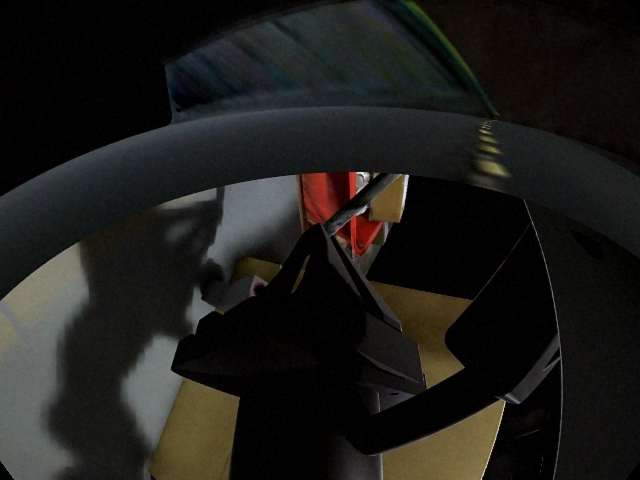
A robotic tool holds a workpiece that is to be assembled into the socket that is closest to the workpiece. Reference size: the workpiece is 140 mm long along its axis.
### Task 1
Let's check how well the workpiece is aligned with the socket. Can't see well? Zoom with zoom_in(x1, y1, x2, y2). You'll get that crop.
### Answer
zoom_in(220, 230, 320, 330)
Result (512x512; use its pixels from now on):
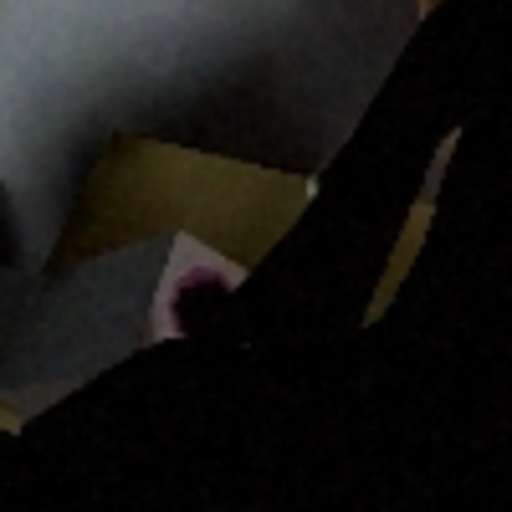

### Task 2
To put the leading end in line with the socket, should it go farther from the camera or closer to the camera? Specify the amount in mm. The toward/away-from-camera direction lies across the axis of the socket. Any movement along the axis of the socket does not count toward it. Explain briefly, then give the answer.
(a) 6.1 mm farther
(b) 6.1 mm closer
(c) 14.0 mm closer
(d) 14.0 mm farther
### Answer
Leading end at [325, 198], socket at [206, 311]
Gap along the axis ≈ 25.5 mm
Pushed straight in, it lands at [218, 233]
Its miss has a component of 34.4 px farther from the camera
Scale that way ≈ 5.62 px/mm
Offset = 34.4 / 5.62 = 6.1 mm
Answer: b

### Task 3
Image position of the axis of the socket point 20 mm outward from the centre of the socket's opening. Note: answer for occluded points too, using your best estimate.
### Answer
[288, 290]

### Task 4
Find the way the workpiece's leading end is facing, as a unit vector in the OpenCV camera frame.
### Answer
[-0.71, 0.62, 0.32]

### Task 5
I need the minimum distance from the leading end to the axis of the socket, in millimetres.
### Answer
12.0 mm
